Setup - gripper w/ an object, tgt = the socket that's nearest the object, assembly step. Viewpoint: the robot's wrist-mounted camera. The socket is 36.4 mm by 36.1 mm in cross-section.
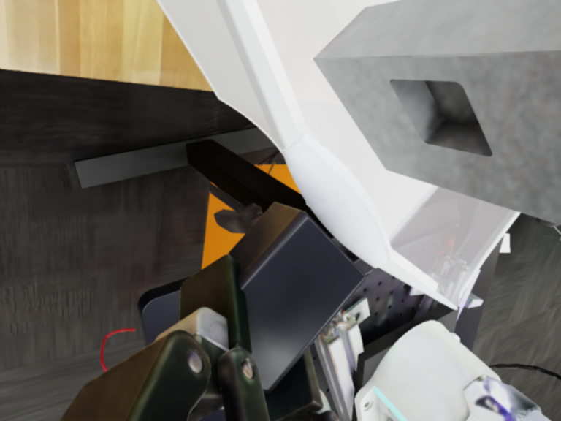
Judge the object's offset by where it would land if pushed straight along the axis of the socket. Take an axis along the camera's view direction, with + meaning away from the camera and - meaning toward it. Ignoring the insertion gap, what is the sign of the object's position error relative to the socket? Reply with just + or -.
+

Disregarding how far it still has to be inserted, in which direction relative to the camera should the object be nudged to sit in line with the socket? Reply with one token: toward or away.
toward

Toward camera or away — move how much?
1.8 mm toward the camera.

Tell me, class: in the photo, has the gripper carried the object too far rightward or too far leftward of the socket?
It has carried it too far leftward.

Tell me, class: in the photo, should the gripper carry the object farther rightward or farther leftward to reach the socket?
It should carry it farther rightward.
